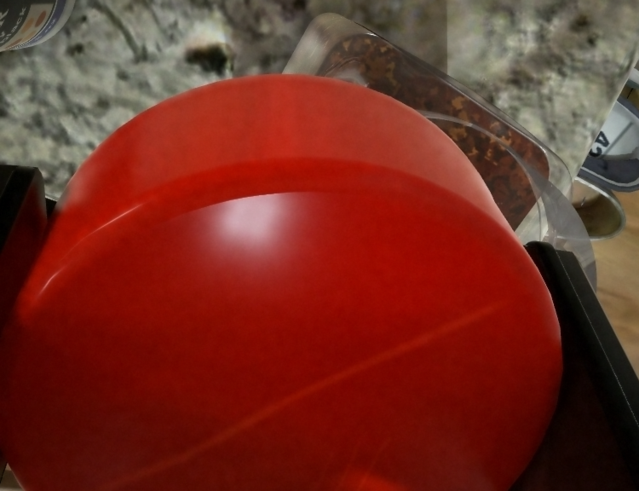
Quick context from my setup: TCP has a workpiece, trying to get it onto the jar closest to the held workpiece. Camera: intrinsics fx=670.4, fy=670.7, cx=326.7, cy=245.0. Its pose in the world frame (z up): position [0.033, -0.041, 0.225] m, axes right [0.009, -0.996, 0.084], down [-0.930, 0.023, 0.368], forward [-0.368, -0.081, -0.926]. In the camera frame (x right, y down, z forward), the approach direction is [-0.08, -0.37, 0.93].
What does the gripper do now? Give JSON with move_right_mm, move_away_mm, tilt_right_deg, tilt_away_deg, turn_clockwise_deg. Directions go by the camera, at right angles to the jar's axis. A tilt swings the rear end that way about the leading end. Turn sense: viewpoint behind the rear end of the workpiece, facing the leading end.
{"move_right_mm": 20.3, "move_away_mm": 17.5, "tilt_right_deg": 1, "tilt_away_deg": -10, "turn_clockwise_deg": 0}
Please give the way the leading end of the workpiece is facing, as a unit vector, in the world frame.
[0.17, 0.04, -0.98]
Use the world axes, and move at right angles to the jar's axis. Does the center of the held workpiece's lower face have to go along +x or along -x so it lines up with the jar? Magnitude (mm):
11 mm -x
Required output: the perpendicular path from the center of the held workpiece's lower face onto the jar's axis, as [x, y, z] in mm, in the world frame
[-10.6, -24.6, 0.0]
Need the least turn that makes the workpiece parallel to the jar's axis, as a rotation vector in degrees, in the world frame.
[-2, 10, 0]
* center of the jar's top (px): [439, 309]
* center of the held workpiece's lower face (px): [280, 295]
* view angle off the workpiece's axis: 36°
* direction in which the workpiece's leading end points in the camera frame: [-0.12, -0.52, 0.84]
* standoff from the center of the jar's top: 15 mm
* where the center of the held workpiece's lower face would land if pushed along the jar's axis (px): [278, 250]
